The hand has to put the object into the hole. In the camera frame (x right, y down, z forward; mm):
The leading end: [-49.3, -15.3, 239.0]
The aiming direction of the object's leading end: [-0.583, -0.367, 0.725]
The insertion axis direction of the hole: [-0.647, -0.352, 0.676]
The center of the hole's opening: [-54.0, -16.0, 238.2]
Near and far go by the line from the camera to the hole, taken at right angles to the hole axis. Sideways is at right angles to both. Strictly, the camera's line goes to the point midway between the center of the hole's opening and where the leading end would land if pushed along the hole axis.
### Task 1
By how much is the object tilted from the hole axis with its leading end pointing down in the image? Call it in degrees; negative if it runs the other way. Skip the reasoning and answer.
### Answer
-3
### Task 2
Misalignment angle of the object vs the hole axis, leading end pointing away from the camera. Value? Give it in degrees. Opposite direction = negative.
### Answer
4
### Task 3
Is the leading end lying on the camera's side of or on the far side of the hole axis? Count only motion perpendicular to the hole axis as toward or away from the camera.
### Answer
Far side
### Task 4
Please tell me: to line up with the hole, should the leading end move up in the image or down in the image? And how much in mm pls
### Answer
1.9 mm down
